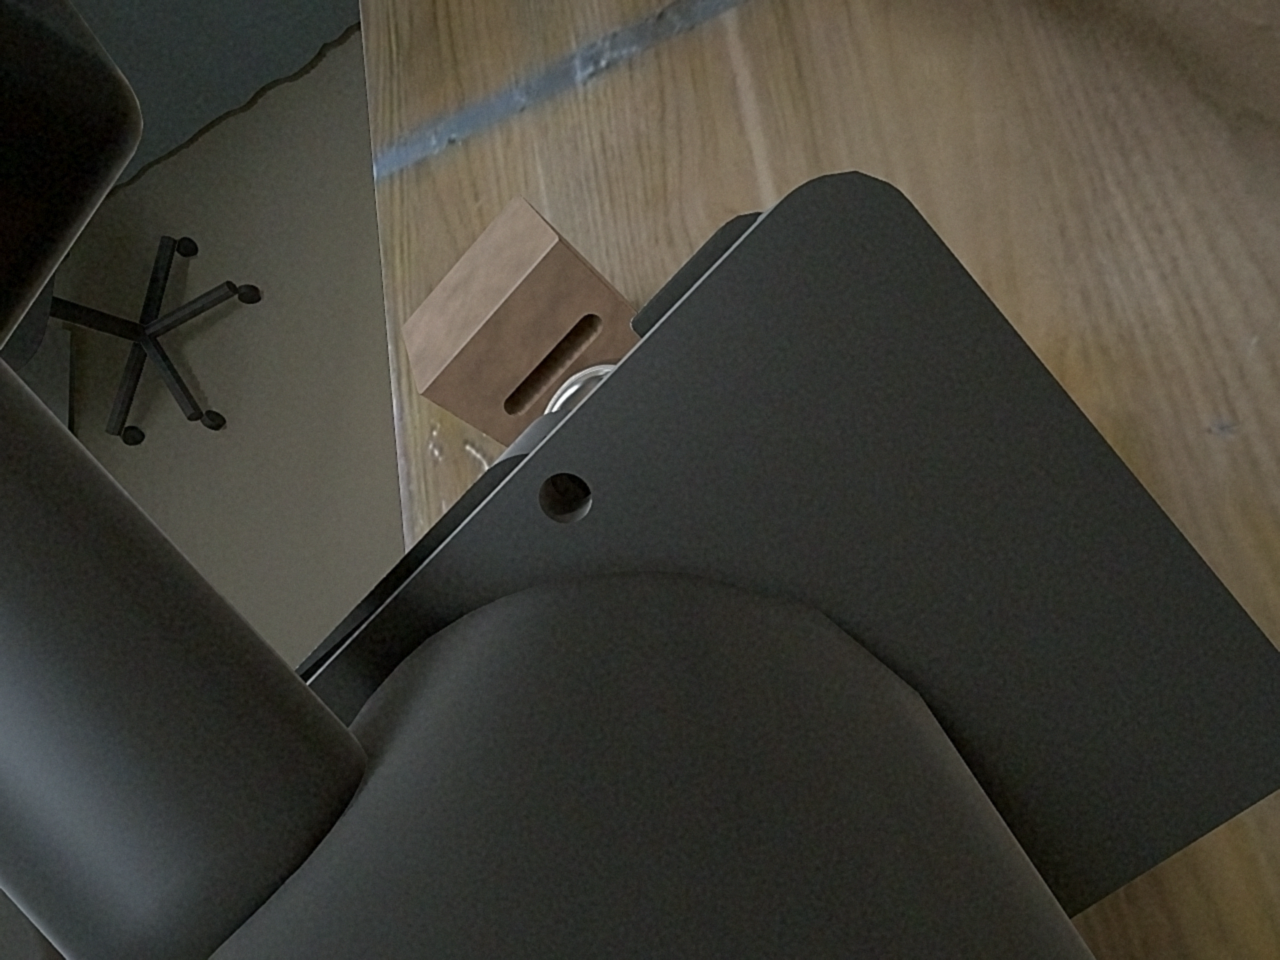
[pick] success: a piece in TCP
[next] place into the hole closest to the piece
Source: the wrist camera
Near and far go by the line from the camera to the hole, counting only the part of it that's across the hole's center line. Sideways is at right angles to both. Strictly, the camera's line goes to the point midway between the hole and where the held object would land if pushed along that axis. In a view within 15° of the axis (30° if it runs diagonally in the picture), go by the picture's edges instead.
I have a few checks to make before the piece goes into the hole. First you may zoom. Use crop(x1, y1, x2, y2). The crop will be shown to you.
crop(420, 240, 680, 500)
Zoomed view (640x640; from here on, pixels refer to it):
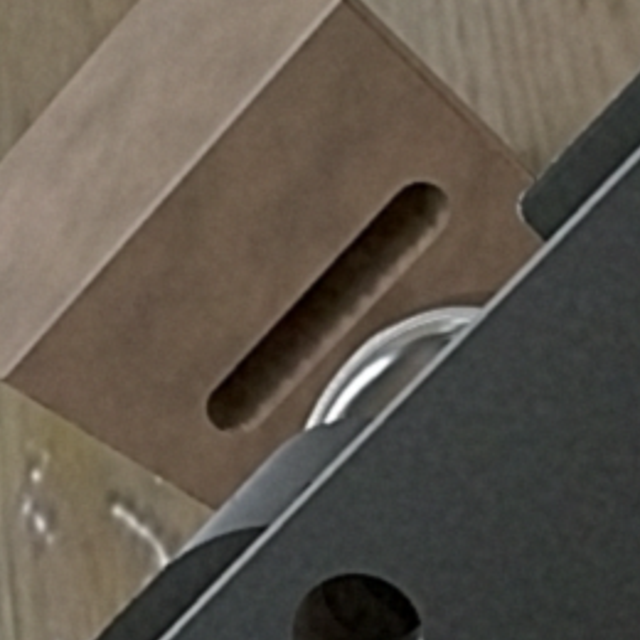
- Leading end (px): [367, 355]
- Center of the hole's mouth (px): [327, 311]
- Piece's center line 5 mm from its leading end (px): [383, 380]
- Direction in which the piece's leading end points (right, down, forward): [-0.44, -0.67, 0.60]
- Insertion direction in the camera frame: [-0.38, -0.60, 0.70]
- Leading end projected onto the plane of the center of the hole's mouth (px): [321, 281]
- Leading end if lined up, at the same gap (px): [372, 386]
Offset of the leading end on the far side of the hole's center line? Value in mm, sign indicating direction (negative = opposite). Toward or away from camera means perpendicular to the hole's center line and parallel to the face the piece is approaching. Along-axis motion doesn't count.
-4
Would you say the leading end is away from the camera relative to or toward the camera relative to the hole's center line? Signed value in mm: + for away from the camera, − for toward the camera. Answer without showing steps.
-4
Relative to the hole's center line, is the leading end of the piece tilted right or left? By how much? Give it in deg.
1° left
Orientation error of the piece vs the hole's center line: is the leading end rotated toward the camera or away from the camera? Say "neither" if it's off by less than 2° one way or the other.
Toward
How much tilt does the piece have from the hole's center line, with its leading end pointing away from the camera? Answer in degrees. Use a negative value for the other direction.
-8
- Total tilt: 8°
